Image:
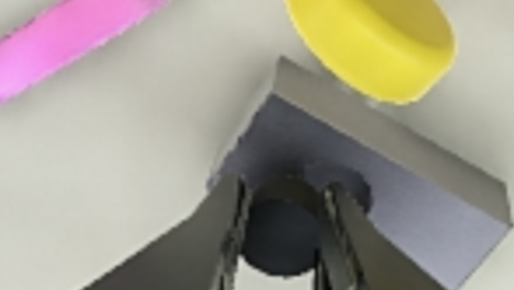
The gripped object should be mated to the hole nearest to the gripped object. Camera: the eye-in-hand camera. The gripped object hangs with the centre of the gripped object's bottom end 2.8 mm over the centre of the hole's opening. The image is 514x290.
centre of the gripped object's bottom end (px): x=287, y=204
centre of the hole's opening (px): x=328, y=197
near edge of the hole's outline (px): x=335, y=161
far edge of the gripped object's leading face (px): x=282, y=235
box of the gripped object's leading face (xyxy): [250, 173, 325, 235]
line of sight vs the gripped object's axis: 41°
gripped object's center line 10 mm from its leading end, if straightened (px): x=281, y=234
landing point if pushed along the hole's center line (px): x=289, y=196

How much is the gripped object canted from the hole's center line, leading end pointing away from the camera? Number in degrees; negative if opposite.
0

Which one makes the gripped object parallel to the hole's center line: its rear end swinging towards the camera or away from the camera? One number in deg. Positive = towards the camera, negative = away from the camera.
0
